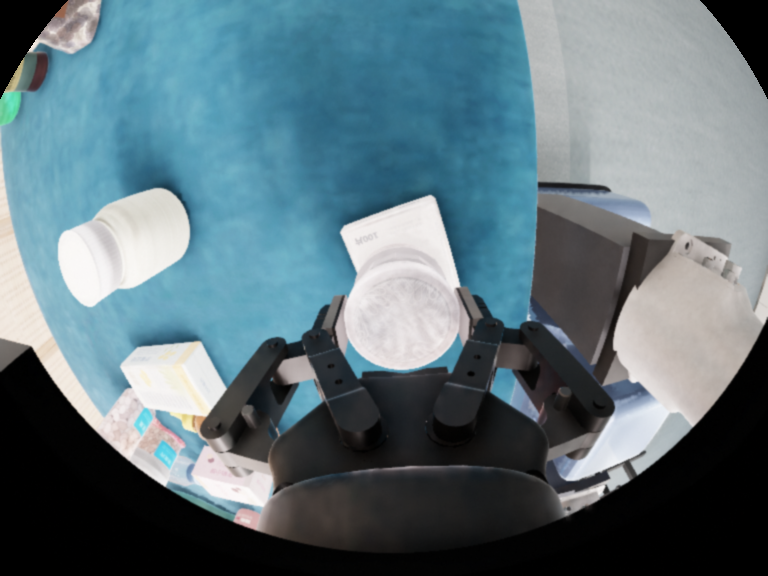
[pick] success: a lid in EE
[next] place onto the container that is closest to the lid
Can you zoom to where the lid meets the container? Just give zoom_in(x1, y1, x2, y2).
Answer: zoom_in(310, 230, 470, 390)
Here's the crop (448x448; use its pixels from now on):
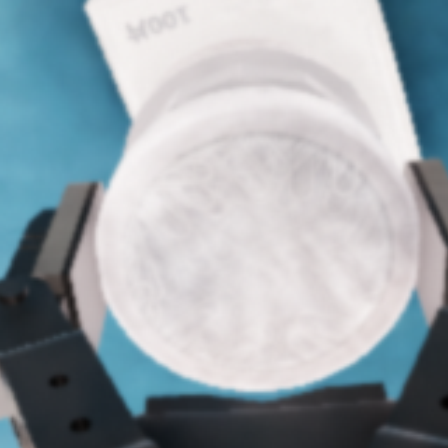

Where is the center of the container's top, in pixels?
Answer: [256, 190]

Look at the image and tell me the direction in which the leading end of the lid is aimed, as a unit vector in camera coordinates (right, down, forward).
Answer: [0.03, -0.36, 0.93]

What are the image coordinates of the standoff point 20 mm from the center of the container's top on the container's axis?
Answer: [260, 235]

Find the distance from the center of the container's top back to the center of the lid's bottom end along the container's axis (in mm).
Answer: 25

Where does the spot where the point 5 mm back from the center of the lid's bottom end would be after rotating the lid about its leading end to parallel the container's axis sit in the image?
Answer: [259, 251]

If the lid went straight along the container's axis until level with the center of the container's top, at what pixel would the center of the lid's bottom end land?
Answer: [252, 180]

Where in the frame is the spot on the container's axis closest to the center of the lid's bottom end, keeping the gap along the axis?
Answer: [262, 249]

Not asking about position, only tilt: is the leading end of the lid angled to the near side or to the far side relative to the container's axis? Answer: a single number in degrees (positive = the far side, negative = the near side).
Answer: 5

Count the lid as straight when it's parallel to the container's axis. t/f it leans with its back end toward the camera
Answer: true

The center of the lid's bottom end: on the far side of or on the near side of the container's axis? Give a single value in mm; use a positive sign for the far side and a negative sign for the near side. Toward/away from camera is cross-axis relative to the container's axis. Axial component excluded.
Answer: -3

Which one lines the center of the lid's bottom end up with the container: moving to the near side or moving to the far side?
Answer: far side
